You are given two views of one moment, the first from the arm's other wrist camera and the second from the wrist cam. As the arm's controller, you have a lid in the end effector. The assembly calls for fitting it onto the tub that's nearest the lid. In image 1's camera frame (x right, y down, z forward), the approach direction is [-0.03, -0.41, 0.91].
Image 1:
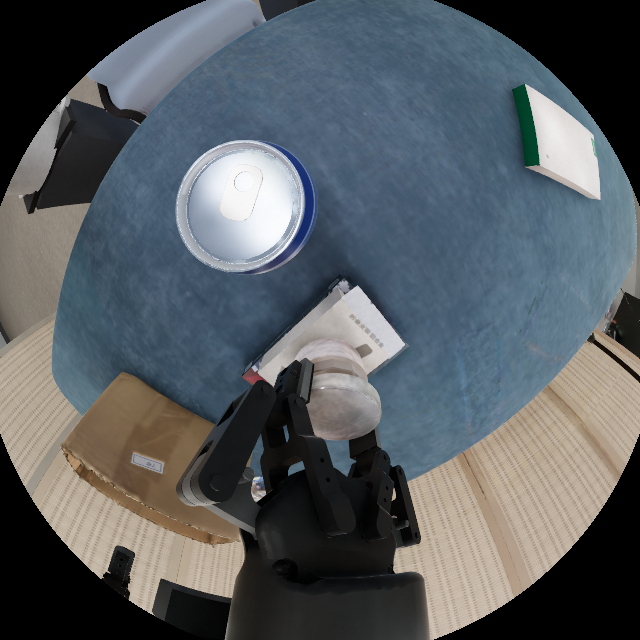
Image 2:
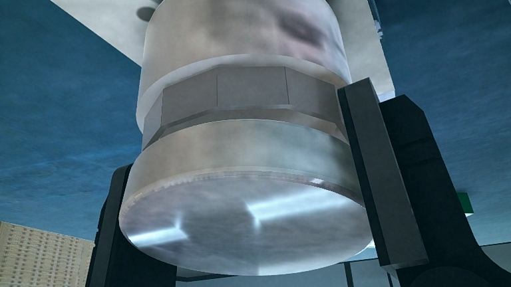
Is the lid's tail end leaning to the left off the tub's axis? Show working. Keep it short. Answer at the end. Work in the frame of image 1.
Leading end at (336, 403)
10 mm back along its center line: (335, 415)
If it were straight, that would be at (337, 414)
The difference has a component of 2.3 px to the left
At about 1.57 px/mm, that's 2.3 / 1.57 = 1.5 mm
Its tail end leans asin(1.5 / 10) = 9° that way, so its leading end points to the right
Answer: Yes
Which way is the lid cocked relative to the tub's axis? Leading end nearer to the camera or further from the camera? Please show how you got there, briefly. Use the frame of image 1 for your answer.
If it were straight, the lid would be seen about 45° from end-on
It's seen about 51° from end-on
Its tail end leans 51 - 45 = 6° further from the camera, so its leading end points nearer to the camera
Answer: Nearer
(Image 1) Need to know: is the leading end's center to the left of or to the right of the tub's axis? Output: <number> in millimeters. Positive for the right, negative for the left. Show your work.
Leading end at (336, 403), tub at (330, 397)
Gap along the axis ≈ 7.0 mm
Pushed straight on, it lands at (335, 396)
Its miss has a component of 4.6 px to the right
Scale that way ≈ 1.45 px/mm
Offset = 4.6 / 1.45 = 3.2 mm
Answer: 3.2
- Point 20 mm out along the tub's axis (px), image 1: (332, 418)
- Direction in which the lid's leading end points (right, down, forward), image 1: [0.11, -0.50, 0.86]
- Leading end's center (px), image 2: (251, 192)
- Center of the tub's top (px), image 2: (249, 161)
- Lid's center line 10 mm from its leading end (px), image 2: (250, 229)
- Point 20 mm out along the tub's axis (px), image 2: (254, 241)
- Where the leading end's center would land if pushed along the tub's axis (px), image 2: (249, 166)
